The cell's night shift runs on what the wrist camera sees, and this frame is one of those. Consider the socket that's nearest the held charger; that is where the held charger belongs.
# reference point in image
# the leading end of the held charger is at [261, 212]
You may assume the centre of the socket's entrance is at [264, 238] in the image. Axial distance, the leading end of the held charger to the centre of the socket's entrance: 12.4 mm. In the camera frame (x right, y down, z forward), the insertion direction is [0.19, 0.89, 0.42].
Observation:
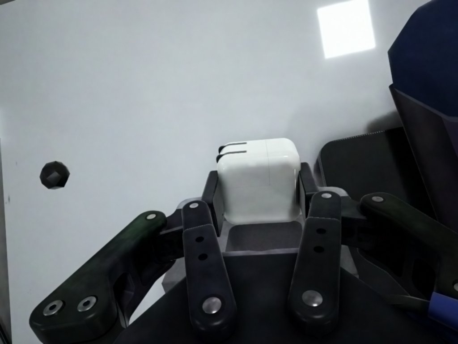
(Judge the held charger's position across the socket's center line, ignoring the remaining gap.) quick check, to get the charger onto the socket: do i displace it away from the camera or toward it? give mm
toward the camera, 9 mm
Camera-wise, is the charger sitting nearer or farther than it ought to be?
farther
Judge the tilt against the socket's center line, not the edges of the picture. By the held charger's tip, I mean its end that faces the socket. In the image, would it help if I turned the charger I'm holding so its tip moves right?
Yes
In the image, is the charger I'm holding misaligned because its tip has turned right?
No
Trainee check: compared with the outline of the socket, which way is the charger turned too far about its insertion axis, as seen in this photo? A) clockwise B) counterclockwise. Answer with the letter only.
B
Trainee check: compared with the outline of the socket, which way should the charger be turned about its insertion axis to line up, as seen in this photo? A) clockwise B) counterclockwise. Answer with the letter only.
A
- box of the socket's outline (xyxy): [223, 219, 306, 258]
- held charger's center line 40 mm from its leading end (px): [257, 154]
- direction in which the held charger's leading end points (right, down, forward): [0.12, 0.89, 0.45]
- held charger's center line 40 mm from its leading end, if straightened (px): [252, 155]
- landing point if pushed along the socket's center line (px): [264, 228]
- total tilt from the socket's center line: 4°
